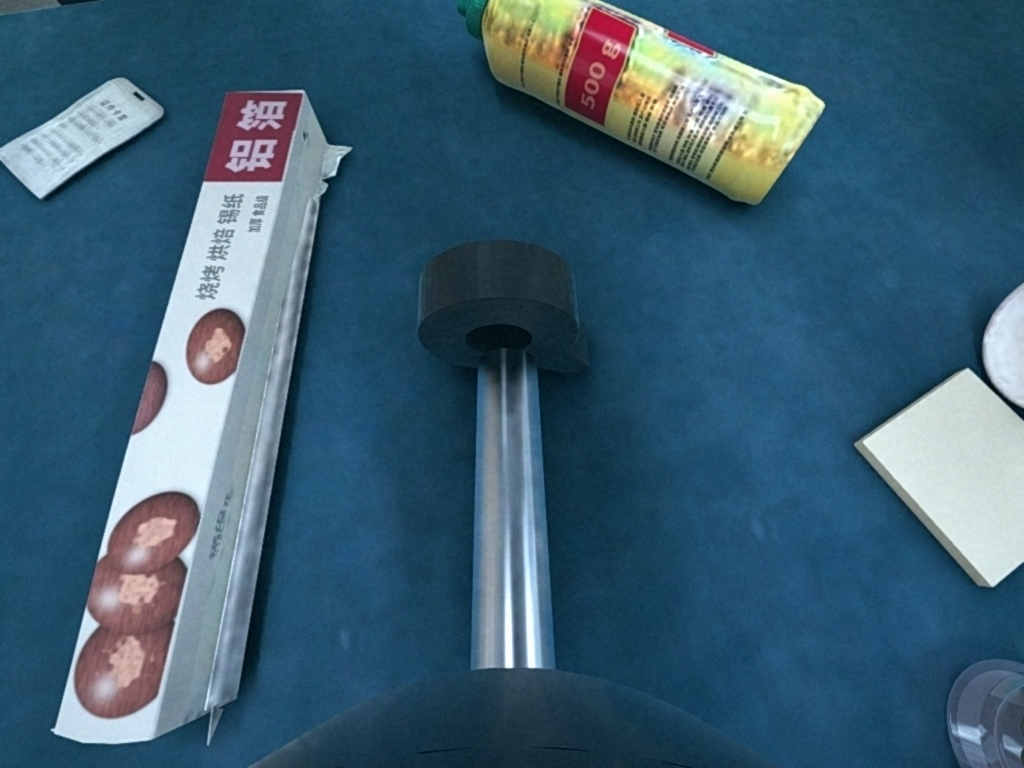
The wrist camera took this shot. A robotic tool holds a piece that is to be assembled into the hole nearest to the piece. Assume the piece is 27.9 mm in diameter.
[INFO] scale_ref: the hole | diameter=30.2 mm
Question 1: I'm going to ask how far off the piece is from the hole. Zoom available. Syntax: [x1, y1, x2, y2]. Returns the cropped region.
[360, 290, 710, 640]
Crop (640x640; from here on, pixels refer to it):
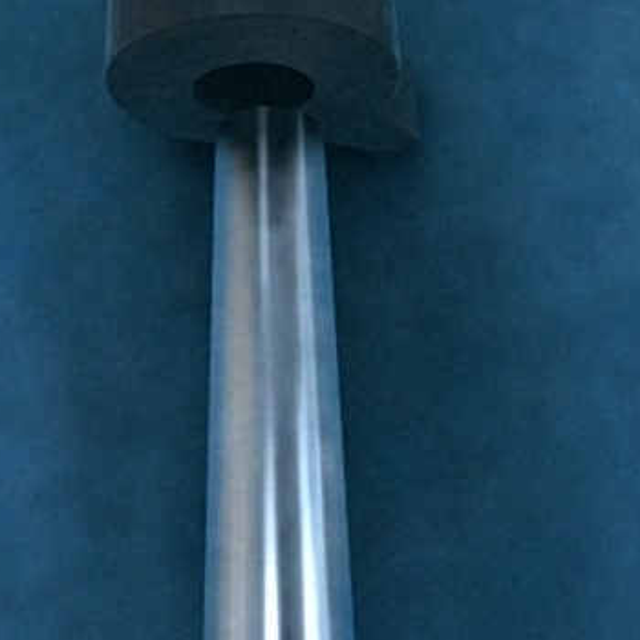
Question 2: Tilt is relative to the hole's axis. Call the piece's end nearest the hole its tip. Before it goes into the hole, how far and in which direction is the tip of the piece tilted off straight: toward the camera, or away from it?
12.8° away from the camera
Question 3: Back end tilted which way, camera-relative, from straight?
Toward the camera.
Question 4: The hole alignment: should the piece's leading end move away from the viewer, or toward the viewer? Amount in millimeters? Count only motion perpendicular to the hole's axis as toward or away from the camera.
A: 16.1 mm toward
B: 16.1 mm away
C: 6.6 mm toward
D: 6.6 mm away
A
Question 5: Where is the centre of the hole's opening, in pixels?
x=253, y=91
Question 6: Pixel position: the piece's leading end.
x=269, y=137
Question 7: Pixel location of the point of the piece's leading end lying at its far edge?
x=270, y=166
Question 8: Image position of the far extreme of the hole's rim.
x=254, y=116
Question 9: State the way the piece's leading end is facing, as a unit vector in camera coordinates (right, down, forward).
[-0.02, -0.84, 0.54]
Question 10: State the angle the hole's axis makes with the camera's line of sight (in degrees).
64.5°
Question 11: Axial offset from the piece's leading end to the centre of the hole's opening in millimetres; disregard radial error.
5.7 mm
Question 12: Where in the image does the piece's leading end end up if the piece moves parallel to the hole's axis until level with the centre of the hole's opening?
x=269, y=117
